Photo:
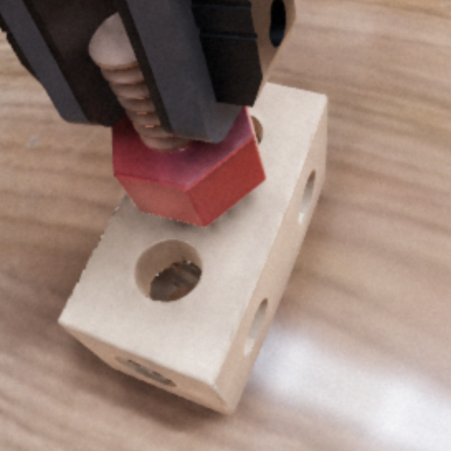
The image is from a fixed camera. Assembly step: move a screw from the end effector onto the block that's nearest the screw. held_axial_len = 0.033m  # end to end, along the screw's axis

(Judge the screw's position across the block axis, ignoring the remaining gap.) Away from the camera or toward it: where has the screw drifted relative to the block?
Away from it

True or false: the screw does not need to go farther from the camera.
True

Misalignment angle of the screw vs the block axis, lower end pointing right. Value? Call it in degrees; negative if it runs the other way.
+6

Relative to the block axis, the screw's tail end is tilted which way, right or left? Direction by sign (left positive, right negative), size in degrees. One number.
+6

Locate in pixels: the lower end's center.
[197, 167]

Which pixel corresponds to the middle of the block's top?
[202, 196]

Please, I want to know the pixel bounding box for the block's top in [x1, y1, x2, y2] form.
[54, 66, 329, 386]

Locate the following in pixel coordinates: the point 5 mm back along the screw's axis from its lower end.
[189, 150]

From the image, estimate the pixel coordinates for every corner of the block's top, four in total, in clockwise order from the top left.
[191, 66], [329, 93], [212, 386], [54, 322]

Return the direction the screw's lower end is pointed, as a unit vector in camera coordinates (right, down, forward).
[0.36, 0.36, 0.86]

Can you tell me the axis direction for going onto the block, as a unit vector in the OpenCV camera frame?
[0.26, 0.36, 0.90]

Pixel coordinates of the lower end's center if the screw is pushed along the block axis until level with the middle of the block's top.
[200, 176]
